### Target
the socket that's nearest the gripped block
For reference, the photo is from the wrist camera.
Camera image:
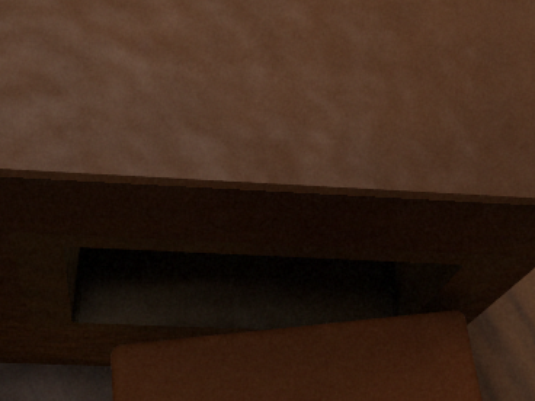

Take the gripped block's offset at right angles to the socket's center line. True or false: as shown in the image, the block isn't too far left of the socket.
True
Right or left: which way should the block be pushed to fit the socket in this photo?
It should be pushed to the left.
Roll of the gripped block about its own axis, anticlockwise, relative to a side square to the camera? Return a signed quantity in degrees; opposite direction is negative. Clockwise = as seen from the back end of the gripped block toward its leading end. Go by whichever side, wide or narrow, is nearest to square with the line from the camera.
-9
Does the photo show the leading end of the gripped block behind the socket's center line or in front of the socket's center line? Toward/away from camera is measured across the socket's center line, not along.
behind
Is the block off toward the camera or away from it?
away
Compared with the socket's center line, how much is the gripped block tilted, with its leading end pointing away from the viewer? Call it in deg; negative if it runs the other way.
+1
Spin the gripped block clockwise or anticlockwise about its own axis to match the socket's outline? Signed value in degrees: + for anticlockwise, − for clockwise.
-1
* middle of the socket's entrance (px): (251, 296)
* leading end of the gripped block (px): (277, 357)
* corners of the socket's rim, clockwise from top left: (63, 246), (464, 264), (396, 334), (71, 322)
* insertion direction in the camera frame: [0.00, -0.86, 0.52]
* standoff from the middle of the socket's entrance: 5 mm
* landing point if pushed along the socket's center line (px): (277, 324)
